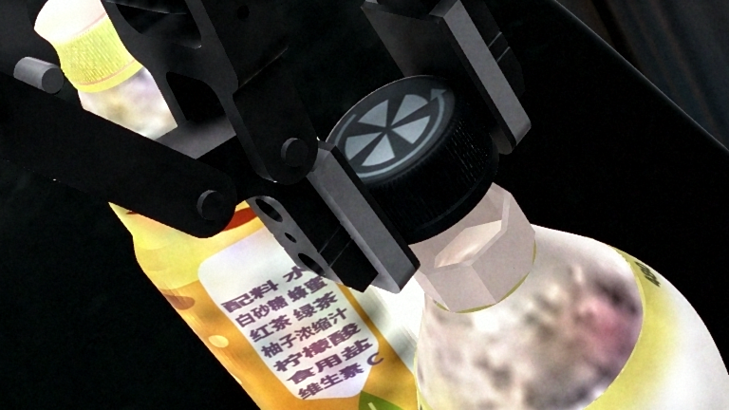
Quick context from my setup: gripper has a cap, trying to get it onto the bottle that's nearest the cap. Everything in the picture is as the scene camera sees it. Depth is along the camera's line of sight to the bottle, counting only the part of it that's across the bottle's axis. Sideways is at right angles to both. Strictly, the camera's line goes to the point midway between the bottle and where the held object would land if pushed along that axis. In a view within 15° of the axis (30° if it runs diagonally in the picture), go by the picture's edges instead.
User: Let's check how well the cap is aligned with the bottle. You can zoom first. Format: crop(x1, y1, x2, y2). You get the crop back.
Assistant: crop(280, 100, 520, 340)
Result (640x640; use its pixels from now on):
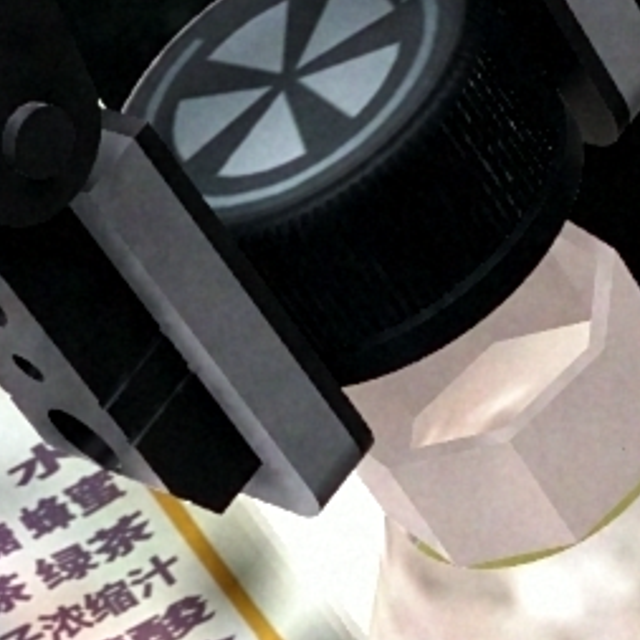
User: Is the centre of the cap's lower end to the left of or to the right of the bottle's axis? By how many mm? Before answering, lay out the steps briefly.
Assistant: Leading end at (392, 229), bottle at (462, 333)
Gap along the axis ≈ 12.2 mm
Pushed straight on, it lands at (461, 334)
Its miss has a component of 1.8 px to the left
Scale that way ≈ 13.25 px/mm
Offset = 1.8 / 13.25 = 0.1 mm
Final answer: 0.1 mm left
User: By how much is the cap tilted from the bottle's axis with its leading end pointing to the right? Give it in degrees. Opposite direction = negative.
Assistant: 2
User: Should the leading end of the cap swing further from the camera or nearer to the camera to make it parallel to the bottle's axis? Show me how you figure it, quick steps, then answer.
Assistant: If it were straight, the cap would be seen about 51° from end-on
It's seen about 55° from end-on
Its rear end leans 55 - 51 = 4° further from the camera, so its leading end points nearer to the camera
Final answer: further
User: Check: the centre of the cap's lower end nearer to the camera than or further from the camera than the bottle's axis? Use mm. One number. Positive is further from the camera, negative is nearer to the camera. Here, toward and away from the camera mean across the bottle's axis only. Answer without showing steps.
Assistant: 0.0
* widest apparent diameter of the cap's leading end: 429 px
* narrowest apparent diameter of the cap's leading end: 246 px
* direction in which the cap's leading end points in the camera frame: [0.49, 0.66, 0.56]
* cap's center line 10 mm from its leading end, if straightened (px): (334, 140)
